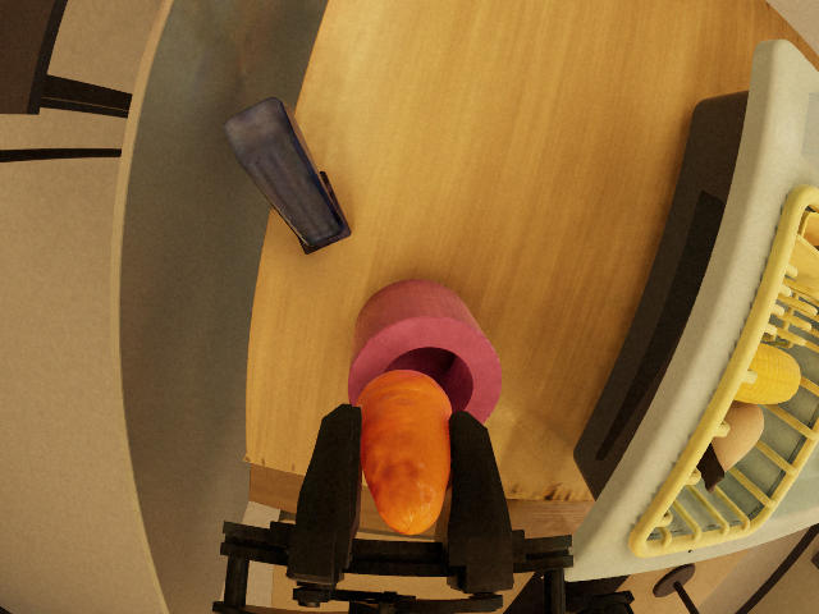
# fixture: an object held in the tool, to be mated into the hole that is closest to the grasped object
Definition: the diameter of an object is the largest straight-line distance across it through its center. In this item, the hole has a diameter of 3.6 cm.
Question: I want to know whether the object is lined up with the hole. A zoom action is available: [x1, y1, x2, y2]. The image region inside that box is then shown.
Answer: [230, 304, 540, 614]
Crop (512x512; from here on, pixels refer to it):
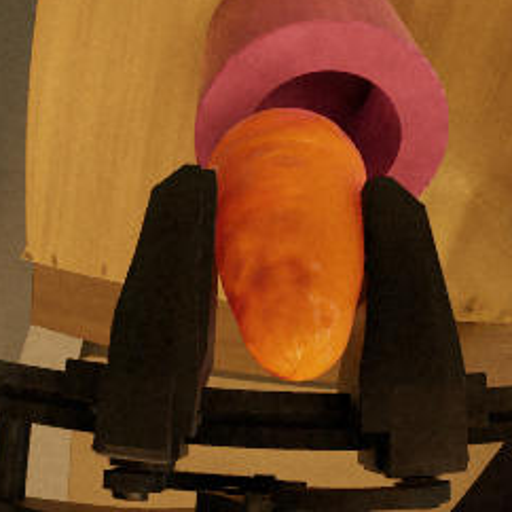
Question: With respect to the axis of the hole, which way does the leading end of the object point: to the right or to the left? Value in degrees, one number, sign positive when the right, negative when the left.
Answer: 1
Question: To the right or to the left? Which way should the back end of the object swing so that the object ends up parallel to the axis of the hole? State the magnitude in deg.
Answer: Right, 1°
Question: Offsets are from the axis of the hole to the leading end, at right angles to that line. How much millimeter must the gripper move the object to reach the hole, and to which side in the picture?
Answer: 9.8 mm to the right
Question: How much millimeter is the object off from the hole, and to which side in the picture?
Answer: 9.8 mm to the left
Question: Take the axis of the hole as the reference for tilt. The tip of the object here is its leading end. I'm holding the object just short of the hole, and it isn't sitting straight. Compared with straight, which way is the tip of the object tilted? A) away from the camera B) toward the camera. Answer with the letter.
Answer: A
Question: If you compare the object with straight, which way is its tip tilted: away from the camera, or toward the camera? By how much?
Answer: Away from the camera, 4 degrees
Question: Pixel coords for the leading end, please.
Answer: (284, 172)
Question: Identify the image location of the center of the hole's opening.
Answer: (324, 142)
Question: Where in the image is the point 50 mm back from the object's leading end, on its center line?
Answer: (296, 328)
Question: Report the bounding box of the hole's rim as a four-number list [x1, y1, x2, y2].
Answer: [245, 70, 401, 205]
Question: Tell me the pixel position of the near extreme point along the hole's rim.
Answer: (313, 71)
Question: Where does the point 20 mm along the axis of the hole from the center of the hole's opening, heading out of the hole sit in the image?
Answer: (336, 191)
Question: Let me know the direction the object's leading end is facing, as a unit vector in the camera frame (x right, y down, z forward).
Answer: [-0.05, -0.25, 0.97]
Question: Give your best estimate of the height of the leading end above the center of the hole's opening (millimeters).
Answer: 11.1 mm
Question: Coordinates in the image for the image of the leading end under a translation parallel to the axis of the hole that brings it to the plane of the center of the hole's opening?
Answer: (281, 146)
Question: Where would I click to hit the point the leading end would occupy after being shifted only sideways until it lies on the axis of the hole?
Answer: (330, 167)
